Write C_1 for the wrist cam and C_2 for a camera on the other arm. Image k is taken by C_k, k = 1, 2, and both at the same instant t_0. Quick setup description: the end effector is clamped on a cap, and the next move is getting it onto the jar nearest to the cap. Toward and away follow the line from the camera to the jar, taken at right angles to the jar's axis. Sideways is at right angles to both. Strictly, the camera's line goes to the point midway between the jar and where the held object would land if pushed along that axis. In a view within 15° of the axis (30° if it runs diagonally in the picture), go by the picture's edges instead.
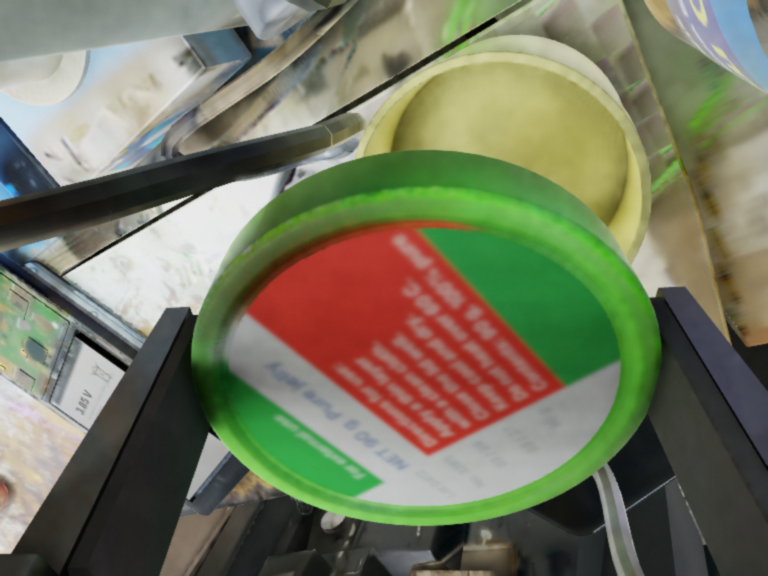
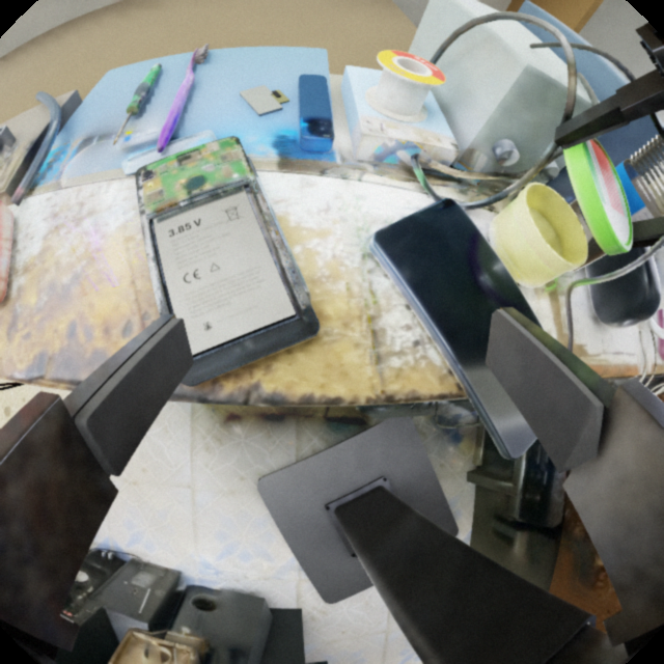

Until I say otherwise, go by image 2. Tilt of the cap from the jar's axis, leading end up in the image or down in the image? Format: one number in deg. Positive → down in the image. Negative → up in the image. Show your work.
Leading end at (595, 194)
10 mm back along its center line: (609, 189)
If it were straight, that would be at (606, 185)
The difference has a component of 5.0 px down in the image
At about 1.84 px/mm, that's 5.0 / 1.84 = 2.7 mm
Its tail end leans asin(2.7 / 10) = 16° that way, so its leading end points up in the image
Answer: -16

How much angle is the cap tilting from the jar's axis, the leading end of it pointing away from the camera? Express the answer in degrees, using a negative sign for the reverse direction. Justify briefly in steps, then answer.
If it were straight, the cap would be seen about 71° from end-on
It's seen about 73° from end-on
Its tail end leans 73 - 71 = 2° away from the camera, so its leading end points toward the camera
Answer: -2

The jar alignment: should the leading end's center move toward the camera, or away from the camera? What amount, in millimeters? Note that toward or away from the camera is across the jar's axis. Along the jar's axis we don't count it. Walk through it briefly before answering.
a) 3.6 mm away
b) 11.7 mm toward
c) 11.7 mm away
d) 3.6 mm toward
Image 2: leading end at (595, 194), jar at (559, 221)
Image 1: leading end at (419, 348), jar at (488, 211)
Let g be the gap along the axis, d the offset away from image 2's camera, and s the offset downward in image 2
s ≈ -0.6 mm
In image 2 it looks 29.6 mm out along the axis: 0.88 g + 0.47 d = 29.6
In image 1 it looks 25.6 mm out along the axis: 0.38 g - 0.9 d + 0.22 s = 25.6
Solving: g = 39.9 mm, d = -11.7 mm
Answer: c
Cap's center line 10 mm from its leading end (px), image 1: (421, 391)
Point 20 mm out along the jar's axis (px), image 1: (475, 249)
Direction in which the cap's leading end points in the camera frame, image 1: [0.03, -0.58, 0.81]
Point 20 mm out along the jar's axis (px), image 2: (579, 207)
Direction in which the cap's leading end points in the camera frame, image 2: [-0.32, 0.01, 0.95]
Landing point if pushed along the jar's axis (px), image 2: (552, 225)
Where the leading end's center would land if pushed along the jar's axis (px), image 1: (459, 250)

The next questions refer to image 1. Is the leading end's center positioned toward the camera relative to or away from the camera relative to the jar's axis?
Away

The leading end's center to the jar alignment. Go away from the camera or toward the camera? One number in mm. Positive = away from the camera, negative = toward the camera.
-11.5
